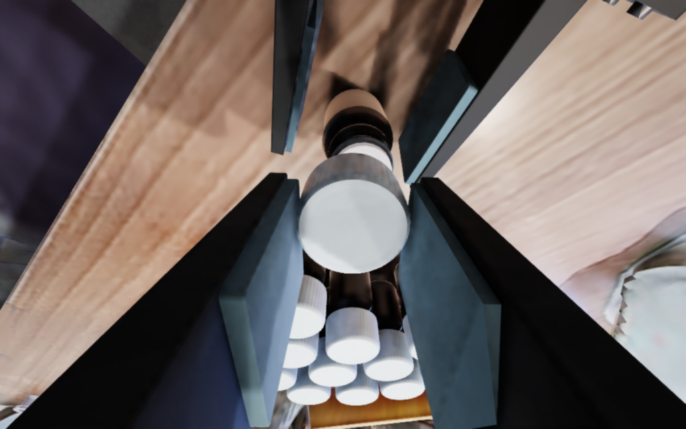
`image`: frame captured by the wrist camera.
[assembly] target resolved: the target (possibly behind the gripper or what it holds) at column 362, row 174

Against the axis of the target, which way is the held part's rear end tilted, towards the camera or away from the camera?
towards
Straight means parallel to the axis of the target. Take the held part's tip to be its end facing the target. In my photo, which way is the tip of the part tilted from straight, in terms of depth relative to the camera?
Away from the camera
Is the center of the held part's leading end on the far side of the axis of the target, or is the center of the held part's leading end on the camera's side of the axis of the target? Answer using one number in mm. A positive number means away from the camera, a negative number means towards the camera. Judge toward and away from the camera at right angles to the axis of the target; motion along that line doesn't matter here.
5
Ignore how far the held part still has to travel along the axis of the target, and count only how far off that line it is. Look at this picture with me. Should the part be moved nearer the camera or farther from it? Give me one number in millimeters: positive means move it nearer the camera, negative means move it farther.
+5 mm
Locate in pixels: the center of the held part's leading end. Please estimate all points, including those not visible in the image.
(351, 200)
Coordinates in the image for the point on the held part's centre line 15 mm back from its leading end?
(352, 228)
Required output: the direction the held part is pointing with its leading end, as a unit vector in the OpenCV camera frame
[0.01, -0.47, 0.88]
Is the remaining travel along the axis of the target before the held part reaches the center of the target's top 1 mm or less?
no
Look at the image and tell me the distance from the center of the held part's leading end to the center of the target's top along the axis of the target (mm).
6 mm
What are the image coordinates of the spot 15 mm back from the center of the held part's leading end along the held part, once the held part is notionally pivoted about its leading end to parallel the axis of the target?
(354, 236)
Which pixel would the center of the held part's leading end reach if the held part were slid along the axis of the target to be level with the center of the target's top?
(350, 190)
